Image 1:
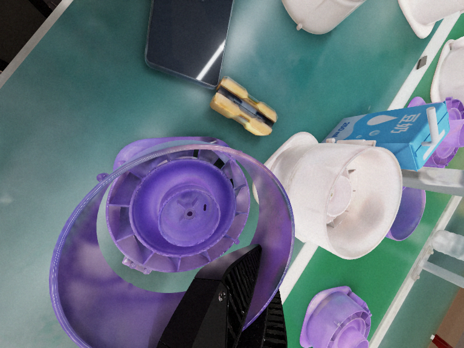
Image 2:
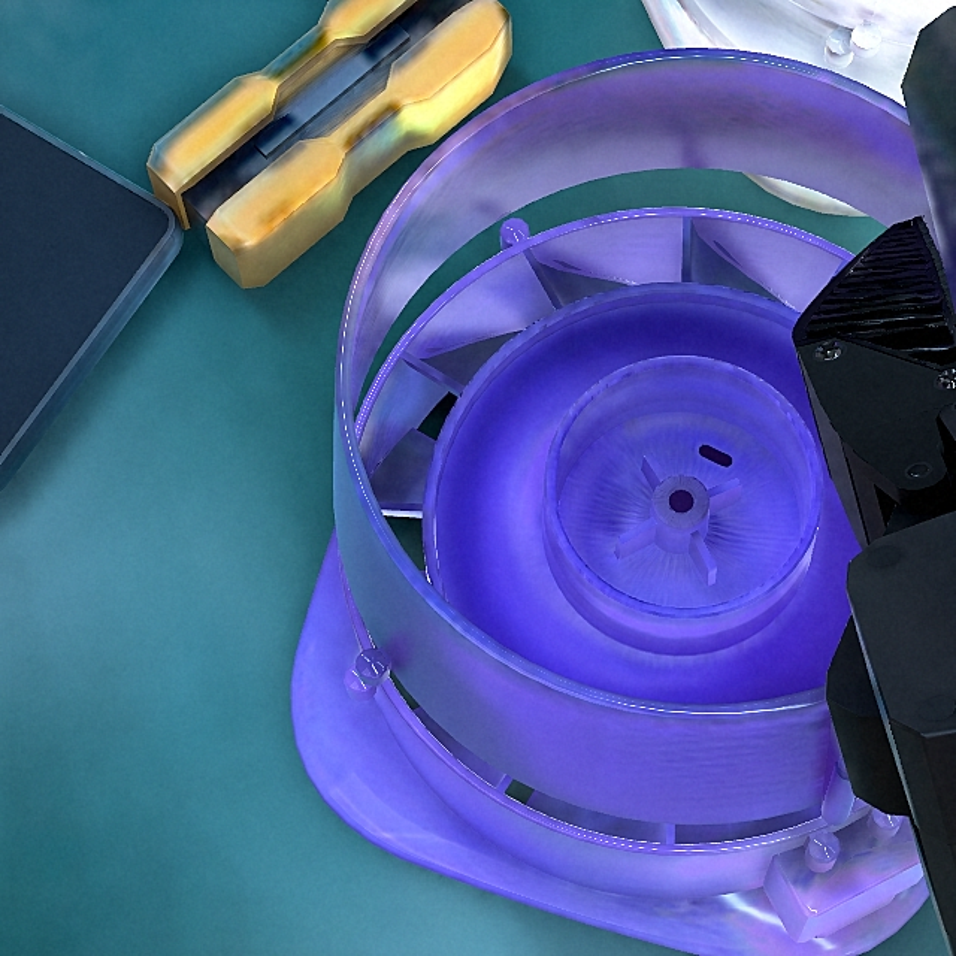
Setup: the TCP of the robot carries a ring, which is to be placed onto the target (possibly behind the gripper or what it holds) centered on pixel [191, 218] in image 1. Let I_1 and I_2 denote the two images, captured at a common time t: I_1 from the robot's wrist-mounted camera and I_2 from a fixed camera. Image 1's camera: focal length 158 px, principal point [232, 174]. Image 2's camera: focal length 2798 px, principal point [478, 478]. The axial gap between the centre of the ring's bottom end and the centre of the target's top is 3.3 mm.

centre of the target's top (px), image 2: [683, 483]

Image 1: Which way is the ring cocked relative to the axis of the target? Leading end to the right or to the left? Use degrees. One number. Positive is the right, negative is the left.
-1

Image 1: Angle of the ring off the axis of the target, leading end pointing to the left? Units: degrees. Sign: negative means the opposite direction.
1
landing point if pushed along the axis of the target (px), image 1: [191, 219]
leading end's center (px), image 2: [689, 476]
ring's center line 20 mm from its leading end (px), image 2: [693, 434]
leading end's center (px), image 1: [192, 221]
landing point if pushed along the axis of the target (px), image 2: [688, 482]
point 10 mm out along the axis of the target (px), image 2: [686, 464]
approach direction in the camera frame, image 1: [-0.35, -0.16, 0.92]
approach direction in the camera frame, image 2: [0.02, 0.34, 0.94]

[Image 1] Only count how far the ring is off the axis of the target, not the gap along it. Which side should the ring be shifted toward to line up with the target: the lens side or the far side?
the lens side

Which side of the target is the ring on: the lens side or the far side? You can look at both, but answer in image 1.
the far side
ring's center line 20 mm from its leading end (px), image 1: [196, 233]

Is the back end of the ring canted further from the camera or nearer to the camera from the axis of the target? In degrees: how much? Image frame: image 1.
nearer, 1 degree
